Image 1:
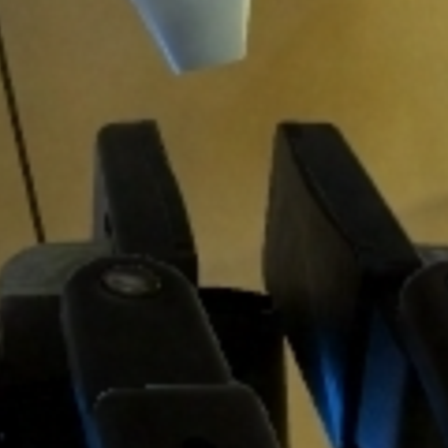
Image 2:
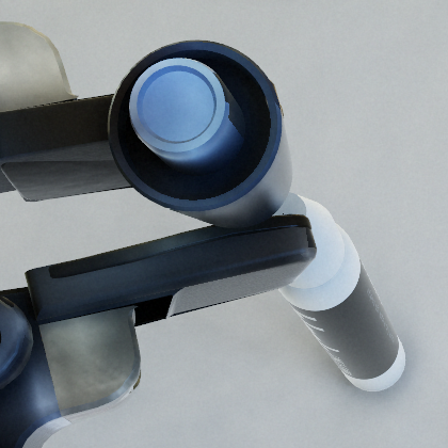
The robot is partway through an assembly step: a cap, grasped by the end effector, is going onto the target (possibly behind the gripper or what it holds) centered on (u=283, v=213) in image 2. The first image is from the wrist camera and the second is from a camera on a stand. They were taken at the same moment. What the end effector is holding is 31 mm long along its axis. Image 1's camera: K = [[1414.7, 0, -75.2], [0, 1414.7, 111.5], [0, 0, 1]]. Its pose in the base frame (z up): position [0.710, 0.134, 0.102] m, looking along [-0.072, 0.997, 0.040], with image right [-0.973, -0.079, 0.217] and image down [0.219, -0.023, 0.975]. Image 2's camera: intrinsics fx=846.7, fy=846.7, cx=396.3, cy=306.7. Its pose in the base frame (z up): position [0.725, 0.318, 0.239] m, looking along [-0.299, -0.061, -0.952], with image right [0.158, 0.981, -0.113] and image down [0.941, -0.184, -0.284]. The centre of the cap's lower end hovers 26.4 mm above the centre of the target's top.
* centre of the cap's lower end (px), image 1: (214, 299)
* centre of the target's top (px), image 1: (209, 65)
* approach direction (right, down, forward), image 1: [-0.22, -0.98, -0.04]
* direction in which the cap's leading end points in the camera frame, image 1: [0.02, -1.00, -0.09]
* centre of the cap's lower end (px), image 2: (237, 174)
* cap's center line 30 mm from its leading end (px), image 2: (178, 106)
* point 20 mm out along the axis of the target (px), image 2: (249, 160)
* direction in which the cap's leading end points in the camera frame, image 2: [0.01, 0.07, 1.00]
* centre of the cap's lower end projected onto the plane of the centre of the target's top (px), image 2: (283, 243)
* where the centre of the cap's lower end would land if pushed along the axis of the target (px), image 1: (166, 75)

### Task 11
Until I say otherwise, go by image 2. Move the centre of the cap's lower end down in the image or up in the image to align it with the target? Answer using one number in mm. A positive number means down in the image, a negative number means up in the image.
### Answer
-5

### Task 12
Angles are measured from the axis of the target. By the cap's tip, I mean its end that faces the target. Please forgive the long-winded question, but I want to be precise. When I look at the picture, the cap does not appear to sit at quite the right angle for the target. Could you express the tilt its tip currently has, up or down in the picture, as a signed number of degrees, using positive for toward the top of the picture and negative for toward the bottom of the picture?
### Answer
+12.5°

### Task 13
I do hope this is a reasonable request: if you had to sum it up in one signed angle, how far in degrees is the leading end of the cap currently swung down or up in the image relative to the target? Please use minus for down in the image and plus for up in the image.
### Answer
+12.5°

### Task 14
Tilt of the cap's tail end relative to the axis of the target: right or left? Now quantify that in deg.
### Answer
right, 5.8°

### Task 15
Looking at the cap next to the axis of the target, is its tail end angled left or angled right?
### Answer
right

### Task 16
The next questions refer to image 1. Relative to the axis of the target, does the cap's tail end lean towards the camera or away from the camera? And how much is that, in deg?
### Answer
away, 0.3°

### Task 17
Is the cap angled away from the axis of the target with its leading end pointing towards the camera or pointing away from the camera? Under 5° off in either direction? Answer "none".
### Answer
none
